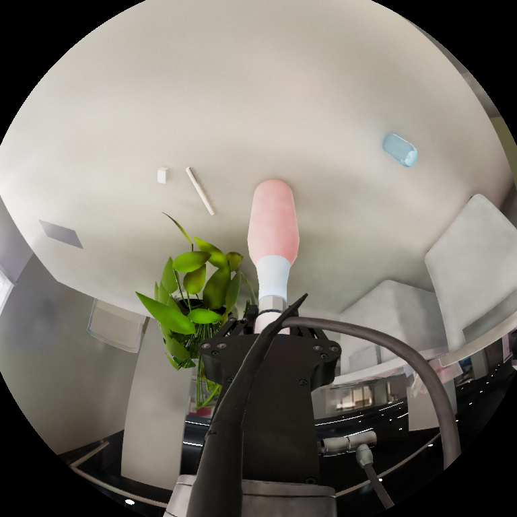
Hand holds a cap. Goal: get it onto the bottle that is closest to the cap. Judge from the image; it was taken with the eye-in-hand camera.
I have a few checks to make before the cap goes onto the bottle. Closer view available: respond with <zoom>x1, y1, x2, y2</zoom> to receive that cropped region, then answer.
<zoom>230, 280, 330, 380</zoom>
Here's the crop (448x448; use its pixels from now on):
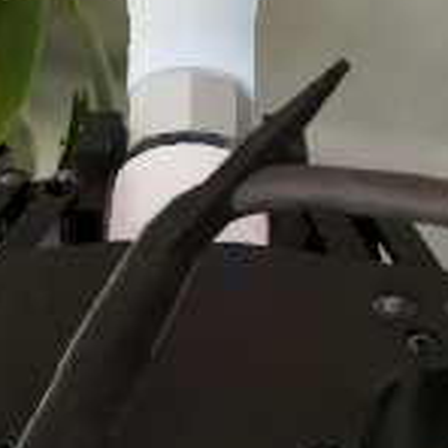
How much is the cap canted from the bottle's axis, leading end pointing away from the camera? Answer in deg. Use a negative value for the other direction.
15.0
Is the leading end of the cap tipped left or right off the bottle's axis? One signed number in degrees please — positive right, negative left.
0.8
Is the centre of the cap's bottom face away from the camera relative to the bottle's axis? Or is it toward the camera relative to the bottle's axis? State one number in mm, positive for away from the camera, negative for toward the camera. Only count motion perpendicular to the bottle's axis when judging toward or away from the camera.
2.0
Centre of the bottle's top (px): (189, 156)
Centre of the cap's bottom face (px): (190, 192)
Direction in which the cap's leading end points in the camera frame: [0.08, -0.56, 0.82]
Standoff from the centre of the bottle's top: 7.0 mm
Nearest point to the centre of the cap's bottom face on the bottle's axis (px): (189, 188)
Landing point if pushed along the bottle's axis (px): (191, 160)
